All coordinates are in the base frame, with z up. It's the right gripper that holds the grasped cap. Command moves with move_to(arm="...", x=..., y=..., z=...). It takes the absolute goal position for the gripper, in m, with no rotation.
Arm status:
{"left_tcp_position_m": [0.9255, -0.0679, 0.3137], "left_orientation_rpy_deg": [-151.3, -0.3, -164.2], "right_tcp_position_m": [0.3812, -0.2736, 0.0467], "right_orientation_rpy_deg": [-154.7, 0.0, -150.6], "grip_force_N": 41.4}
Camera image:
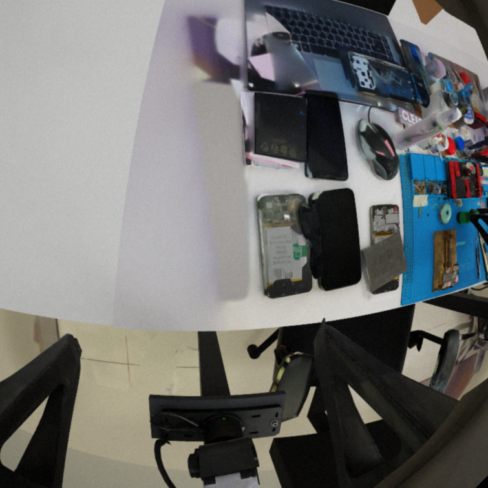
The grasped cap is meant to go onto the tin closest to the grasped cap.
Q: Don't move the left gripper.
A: move_to(arm="left", x=0.9255, y=-0.0679, z=0.3137)
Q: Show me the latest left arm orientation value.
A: [-151.3, -0.3, -164.2]
